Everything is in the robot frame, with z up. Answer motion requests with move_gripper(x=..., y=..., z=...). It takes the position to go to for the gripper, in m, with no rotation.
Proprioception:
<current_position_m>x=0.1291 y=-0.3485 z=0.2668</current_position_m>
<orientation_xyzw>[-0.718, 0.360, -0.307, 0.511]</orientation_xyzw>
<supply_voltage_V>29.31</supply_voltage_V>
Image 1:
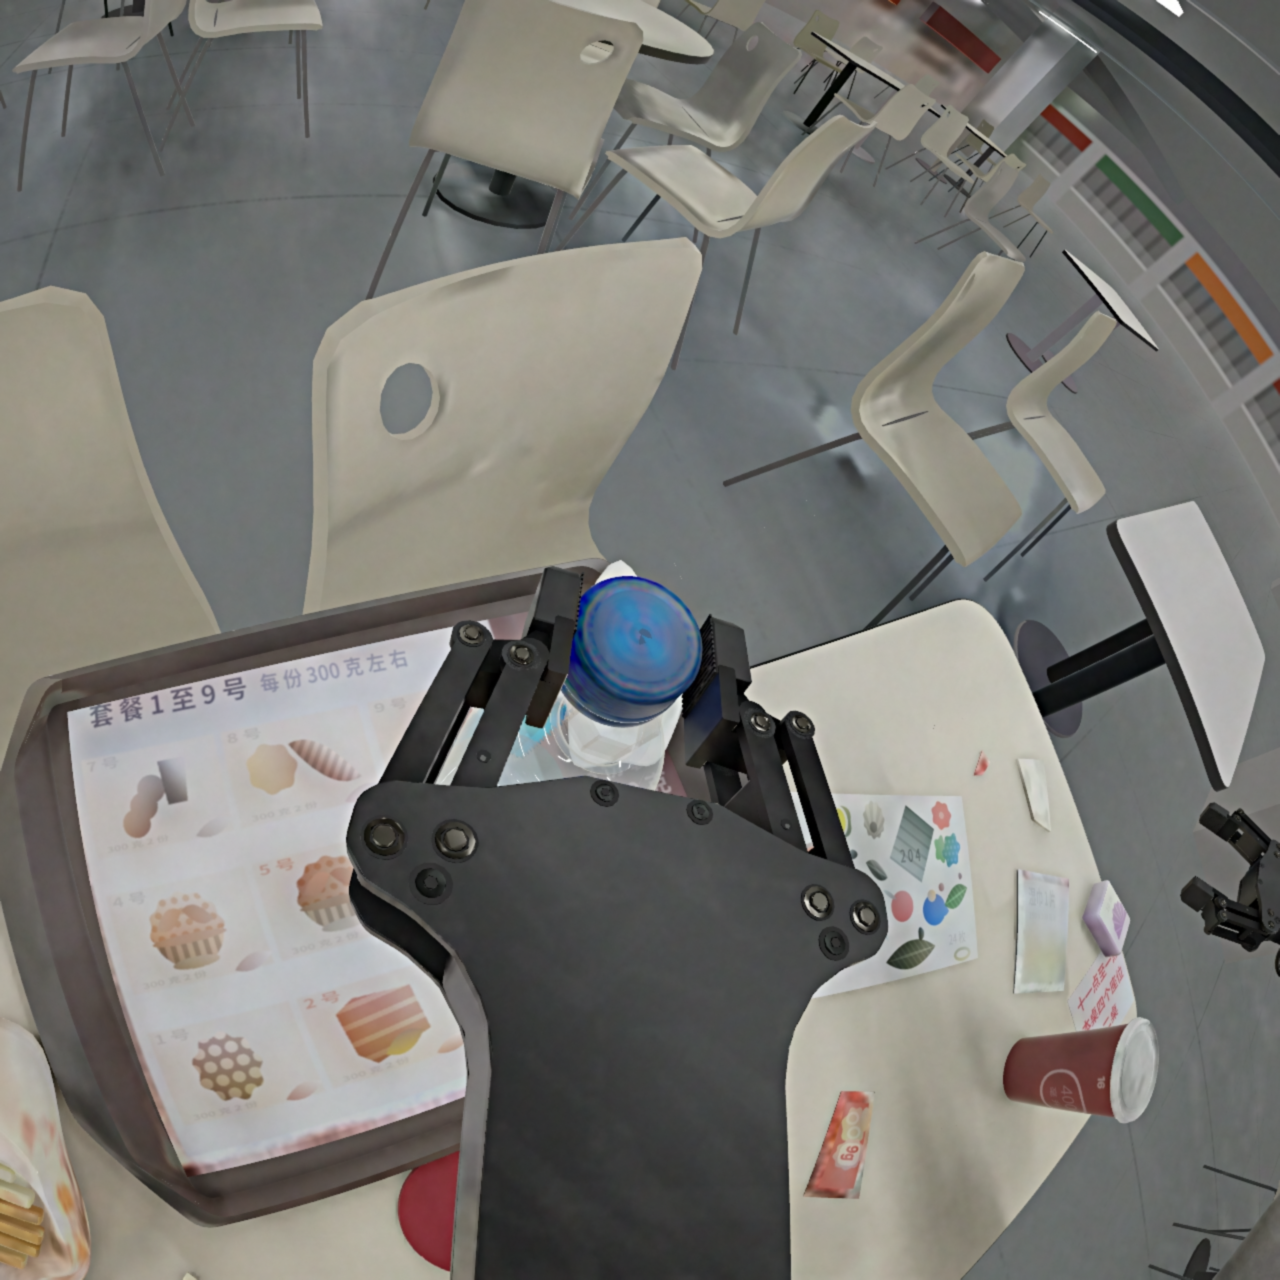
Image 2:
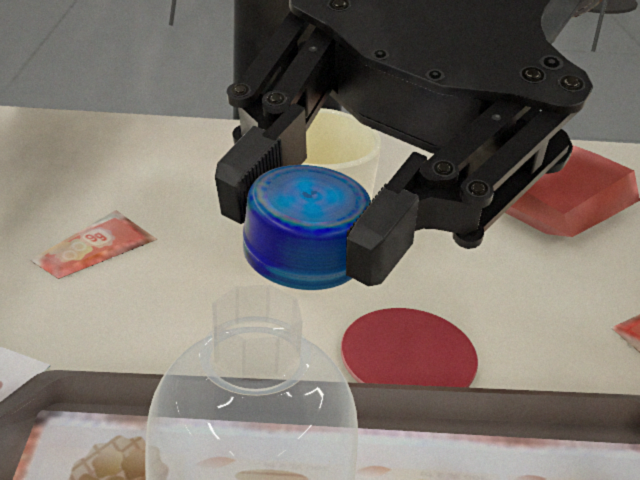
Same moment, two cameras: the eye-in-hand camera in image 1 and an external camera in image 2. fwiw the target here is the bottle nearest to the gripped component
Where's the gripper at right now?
x=0.1291 y=-0.3485 z=0.2668
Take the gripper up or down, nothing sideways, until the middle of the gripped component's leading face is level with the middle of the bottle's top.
move_gripper(x=0.1291, y=-0.3485, z=0.2415)
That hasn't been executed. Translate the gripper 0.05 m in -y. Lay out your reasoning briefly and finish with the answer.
Now at x=0.1291 y=-0.3485 z=0.2668
Move by x=0.0000 y=-0.0500 z=0.0000
x: 0.1291 + 0.0000 = 0.1291
y: -0.3485 - 0.0500 = -0.3985
z: 0.2668 + 0.0000 = 0.2668
Answer: move_gripper(x=0.1291, y=-0.3985, z=0.2668)
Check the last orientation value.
[-0.718, 0.360, -0.307, 0.511]
